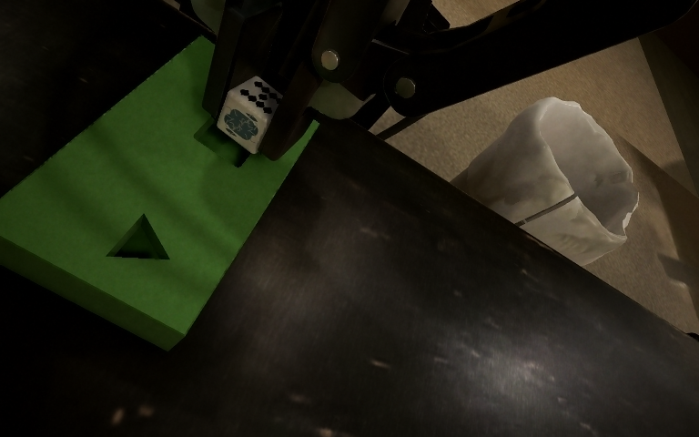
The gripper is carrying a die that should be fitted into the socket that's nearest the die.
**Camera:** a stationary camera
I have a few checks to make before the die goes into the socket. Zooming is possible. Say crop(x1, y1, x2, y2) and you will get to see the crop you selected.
crop(160, 50, 320, 210)
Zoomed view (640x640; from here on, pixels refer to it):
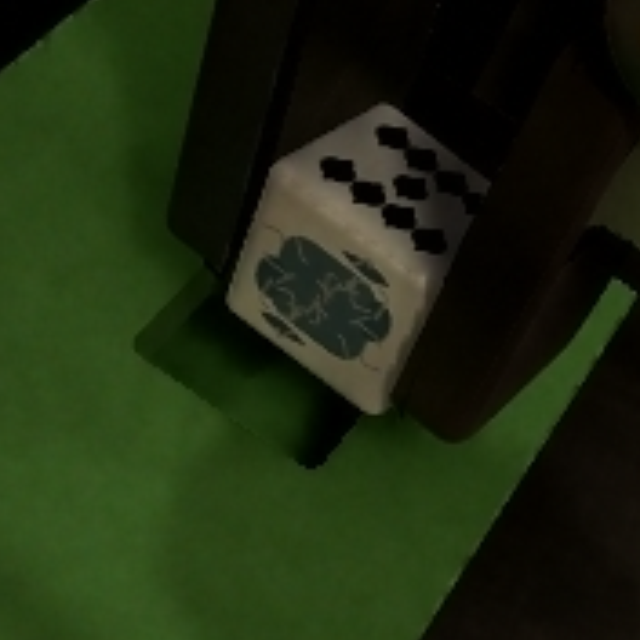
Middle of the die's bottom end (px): [350, 326]
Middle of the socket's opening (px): [277, 347]
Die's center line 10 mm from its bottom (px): [385, 242]
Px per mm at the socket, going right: 12.0
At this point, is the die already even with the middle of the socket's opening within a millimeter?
No
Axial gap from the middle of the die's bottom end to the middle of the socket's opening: 7.0 mm
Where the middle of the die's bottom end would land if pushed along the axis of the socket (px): [326, 370]
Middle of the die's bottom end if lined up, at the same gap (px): [300, 301]
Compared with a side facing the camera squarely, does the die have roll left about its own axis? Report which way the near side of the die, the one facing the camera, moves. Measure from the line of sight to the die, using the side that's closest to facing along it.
Yes
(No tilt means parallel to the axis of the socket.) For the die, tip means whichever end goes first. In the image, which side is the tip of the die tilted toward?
Right
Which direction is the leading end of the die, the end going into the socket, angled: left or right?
right
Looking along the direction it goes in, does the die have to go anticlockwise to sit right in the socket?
Yes
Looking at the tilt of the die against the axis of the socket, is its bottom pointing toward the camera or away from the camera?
Toward
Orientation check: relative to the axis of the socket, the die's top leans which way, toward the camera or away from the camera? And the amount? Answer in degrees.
8.2 deg away
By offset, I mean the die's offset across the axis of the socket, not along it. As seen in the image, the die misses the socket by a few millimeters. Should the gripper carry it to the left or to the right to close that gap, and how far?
To the left, 4.6 mm
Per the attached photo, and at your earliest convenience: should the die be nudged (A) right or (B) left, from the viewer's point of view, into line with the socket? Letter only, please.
B
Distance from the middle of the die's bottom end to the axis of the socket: 4.6 mm
